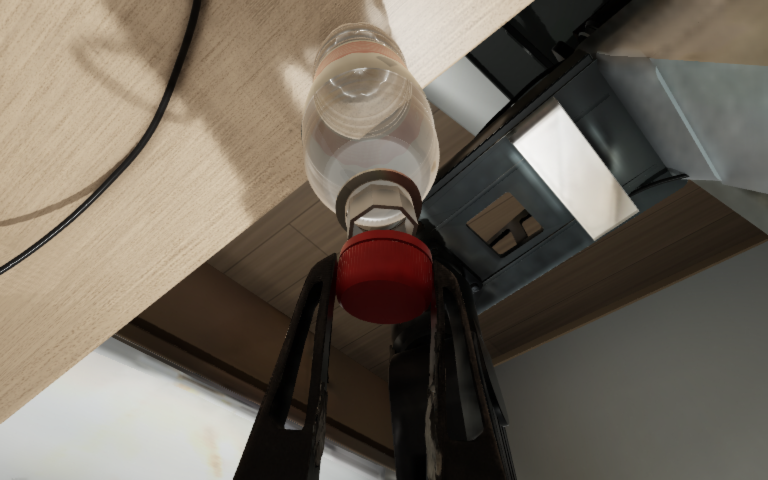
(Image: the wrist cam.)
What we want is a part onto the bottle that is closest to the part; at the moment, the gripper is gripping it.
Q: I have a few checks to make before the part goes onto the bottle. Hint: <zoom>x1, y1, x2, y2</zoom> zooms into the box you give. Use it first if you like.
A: <zoom>280, 180, 460, 360</zoom>
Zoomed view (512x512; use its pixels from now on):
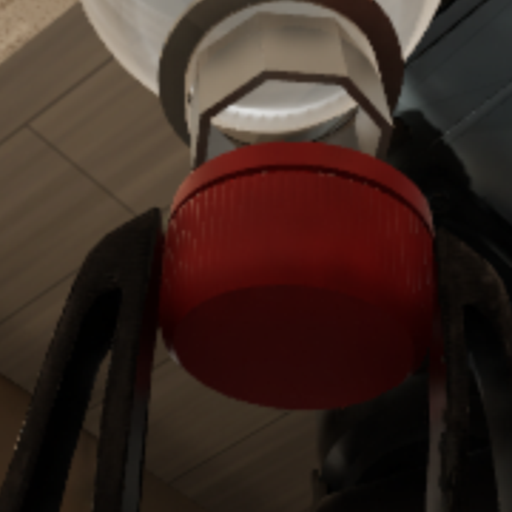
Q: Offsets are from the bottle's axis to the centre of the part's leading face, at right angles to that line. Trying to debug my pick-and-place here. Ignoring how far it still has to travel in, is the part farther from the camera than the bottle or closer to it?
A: Farther
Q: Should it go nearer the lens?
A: Yes
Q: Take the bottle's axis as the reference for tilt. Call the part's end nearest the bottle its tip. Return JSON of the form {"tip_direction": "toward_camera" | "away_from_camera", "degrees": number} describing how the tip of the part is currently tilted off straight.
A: {"tip_direction": "toward_camera", "degrees": 12}
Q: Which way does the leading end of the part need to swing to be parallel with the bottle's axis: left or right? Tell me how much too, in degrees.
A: left, 9°
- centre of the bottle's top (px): [291, 152]
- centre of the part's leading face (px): [301, 226]
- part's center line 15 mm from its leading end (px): [294, 336]
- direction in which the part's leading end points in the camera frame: [0.06, -0.77, 0.63]
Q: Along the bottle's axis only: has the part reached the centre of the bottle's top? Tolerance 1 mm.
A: no
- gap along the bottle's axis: 0.012 m
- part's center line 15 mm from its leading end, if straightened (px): [314, 317]
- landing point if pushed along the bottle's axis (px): [292, 164]
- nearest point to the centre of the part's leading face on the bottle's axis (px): [300, 214]
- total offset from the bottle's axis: 0.002 m
